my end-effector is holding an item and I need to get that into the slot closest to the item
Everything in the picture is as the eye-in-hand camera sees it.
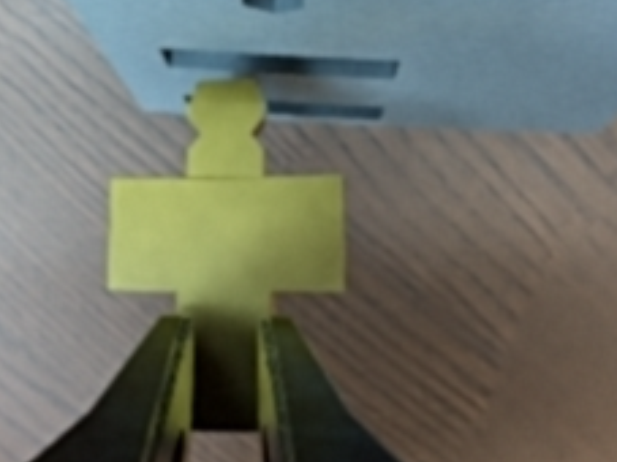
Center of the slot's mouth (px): [279, 64]
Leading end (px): [228, 81]
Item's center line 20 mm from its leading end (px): [227, 231]
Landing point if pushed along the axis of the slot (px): [230, 59]
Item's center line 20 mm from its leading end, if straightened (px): [213, 229]

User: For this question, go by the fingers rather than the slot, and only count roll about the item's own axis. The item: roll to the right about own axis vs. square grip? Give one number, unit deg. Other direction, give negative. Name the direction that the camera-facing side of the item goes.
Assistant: -7

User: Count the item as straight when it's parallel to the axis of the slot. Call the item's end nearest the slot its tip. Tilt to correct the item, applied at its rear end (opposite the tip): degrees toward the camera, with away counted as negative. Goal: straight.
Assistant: 3°

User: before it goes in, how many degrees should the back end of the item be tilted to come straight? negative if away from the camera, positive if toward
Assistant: +3°
